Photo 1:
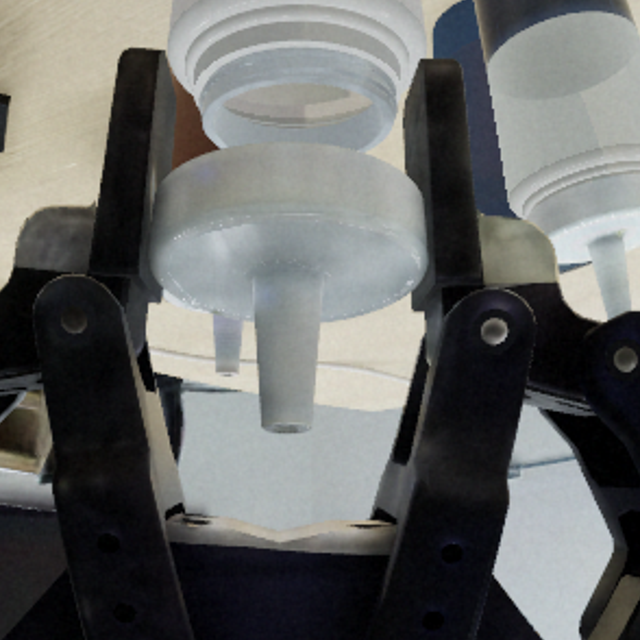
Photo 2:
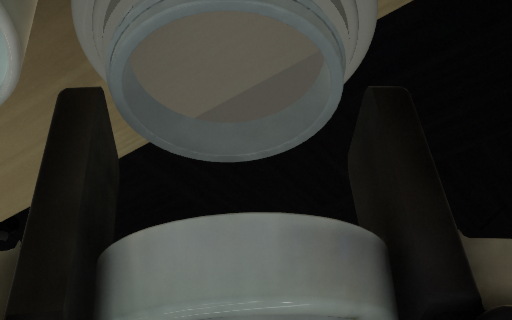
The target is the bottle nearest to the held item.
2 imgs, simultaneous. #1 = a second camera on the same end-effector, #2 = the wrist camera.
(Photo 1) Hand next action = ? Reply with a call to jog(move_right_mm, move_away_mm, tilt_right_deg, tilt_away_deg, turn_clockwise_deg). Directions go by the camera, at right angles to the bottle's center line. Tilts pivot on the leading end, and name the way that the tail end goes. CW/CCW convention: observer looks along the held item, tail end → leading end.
jog(1.7, 12.2, 1, 8, 0)
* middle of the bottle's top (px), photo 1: [298, 127]
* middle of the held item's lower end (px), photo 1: [288, 214]
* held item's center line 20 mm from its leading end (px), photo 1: [287, 337]
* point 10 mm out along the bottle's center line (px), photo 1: [299, 178]
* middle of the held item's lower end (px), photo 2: [243, 267]
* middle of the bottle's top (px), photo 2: [227, 95]
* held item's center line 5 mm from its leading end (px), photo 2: [245, 302]
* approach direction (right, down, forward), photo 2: [-0.04, -0.80, 0.59]
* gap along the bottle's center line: 21.6 mm
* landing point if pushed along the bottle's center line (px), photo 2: [240, 146]
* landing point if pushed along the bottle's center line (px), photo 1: [287, 92]
